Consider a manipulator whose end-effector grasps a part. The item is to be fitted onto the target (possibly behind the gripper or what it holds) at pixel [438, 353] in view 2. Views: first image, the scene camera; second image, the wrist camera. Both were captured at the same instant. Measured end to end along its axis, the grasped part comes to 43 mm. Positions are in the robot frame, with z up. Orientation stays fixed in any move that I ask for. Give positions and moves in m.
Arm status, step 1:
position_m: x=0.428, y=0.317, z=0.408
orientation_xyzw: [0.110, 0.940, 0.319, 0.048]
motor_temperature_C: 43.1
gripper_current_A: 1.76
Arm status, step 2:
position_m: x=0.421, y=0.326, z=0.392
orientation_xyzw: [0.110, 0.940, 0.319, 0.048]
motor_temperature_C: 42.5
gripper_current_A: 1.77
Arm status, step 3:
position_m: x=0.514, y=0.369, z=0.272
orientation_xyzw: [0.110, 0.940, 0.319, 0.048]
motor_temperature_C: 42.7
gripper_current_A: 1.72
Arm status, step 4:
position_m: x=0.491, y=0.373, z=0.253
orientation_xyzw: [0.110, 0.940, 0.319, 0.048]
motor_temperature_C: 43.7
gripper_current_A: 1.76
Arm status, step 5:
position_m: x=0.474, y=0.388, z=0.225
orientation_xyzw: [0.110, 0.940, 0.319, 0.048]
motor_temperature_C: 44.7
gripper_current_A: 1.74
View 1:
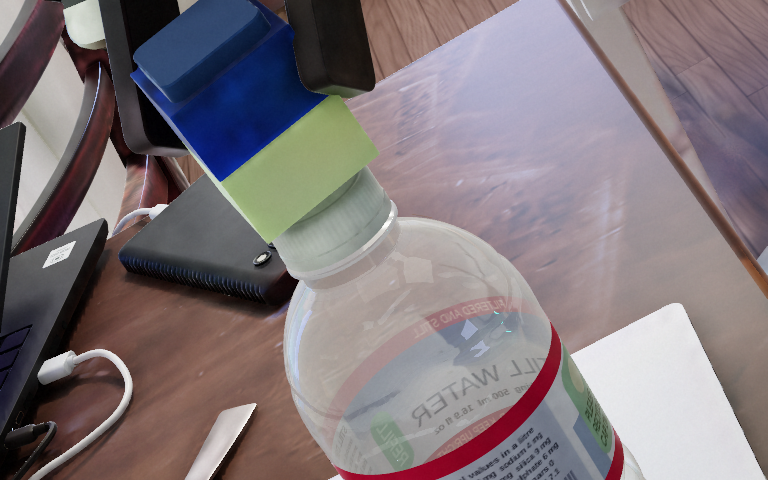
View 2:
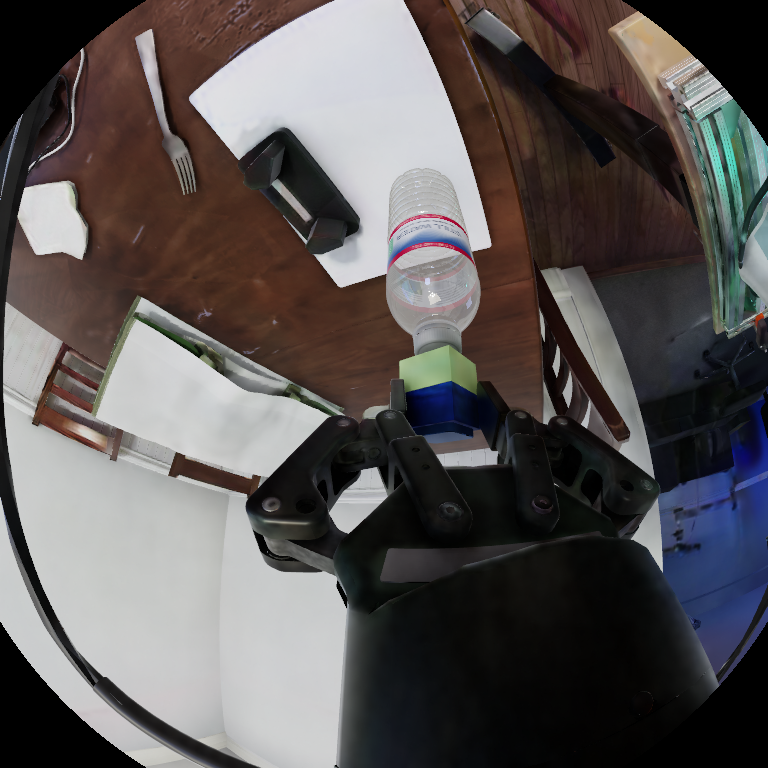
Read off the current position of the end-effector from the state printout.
x=0.474, y=0.388, z=0.225

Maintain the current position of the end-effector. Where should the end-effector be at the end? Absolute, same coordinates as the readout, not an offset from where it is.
x=0.474, y=0.388, z=0.225

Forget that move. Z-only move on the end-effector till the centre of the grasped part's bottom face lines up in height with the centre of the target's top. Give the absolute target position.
x=0.474, y=0.388, z=0.219

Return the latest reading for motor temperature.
44.7 C
